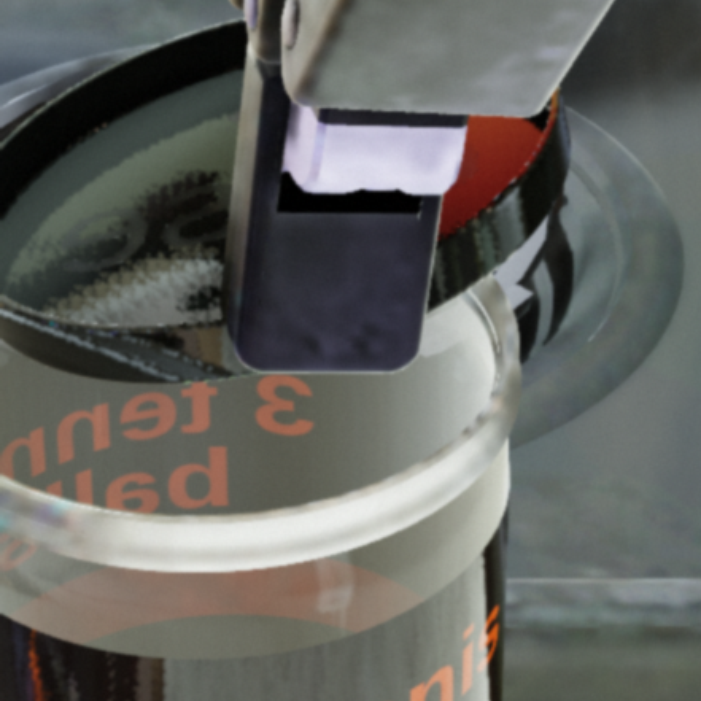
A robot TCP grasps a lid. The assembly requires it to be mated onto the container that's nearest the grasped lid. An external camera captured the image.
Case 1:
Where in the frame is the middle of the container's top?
[211, 335]
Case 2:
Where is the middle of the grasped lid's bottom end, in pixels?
[273, 207]
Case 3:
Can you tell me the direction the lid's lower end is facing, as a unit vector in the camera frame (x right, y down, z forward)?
[0.20, 0.82, 0.53]
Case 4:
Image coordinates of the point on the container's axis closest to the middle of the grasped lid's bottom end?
[209, 273]
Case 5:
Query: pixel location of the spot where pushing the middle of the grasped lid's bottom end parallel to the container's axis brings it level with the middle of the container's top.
[273, 268]
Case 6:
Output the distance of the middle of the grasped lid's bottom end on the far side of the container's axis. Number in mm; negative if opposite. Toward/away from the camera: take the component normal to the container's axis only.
14.9
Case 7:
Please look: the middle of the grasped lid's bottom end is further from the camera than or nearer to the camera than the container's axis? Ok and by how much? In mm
14.9 mm further
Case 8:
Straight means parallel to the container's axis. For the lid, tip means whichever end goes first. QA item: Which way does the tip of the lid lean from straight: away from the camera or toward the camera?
The tip leans 2° toward the camera.
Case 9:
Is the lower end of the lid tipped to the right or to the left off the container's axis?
Right
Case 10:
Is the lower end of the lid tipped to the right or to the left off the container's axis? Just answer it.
Right
